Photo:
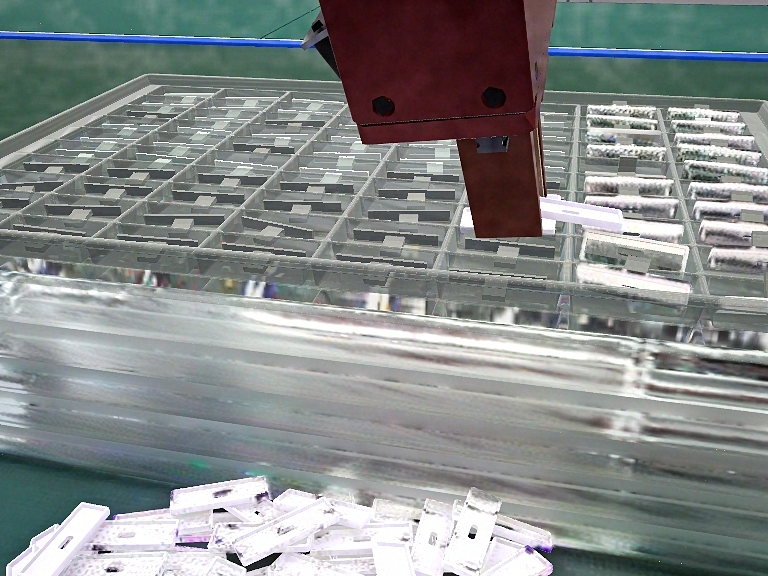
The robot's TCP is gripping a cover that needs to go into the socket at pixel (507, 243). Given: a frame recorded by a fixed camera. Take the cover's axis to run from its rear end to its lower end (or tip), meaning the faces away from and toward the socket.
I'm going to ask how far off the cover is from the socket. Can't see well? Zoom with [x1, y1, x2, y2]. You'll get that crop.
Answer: [300, 0, 730, 430]
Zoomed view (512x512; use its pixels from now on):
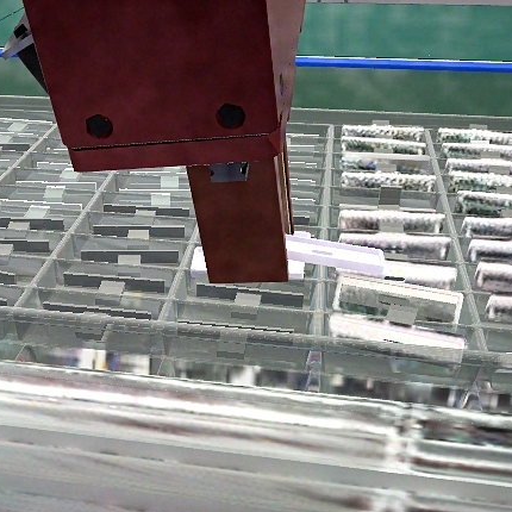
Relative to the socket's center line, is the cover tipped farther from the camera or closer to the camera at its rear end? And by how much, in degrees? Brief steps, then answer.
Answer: Lower end at [320, 257]
10 mm back along its center line: [328, 226]
If it were straight, that would be at [324, 226]
The difference has a component of 0.3 px closer to the camera
At about 1.21 px/mm, that's 0.3 / 1.21 = 0.2 mm
Its rear end leans asin(0.2 / 10) = 1° that way, so its lower end points farther from the camera
=> Closer, 1°
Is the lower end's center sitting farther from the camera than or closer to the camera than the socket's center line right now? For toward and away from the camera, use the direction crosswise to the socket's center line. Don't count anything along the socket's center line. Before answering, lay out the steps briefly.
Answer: Lower end at [320, 257], socket at [246, 289]
Gap along the axis ≈ 9.9 mm
Pushed straight in, it lands at [317, 287]
Its miss has a component of 7.4 px farther from the camera
Scale that way ≈ 1.37 px/mm
Offset = 7.4 / 1.37 = 5.4 mm
=> Farther
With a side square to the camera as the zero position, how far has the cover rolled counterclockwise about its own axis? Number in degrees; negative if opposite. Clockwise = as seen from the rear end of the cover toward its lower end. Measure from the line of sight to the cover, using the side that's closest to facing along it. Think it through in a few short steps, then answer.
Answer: Across its lower end, its midline runs from [261, 247] to [381, 267]
Square to the camera, that would run from [261, 245] to [381, 269]
So it's rolled about 6° counterclockwise
=> +6
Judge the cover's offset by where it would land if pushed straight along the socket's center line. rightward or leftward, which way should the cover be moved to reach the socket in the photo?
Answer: leftward
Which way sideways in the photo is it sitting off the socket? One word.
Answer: right
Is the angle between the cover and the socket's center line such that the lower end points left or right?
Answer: Left
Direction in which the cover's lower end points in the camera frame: [-0.09, 0.86, 0.51]
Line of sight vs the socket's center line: 65°
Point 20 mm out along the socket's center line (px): [250, 227]
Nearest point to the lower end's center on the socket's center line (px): [248, 259]
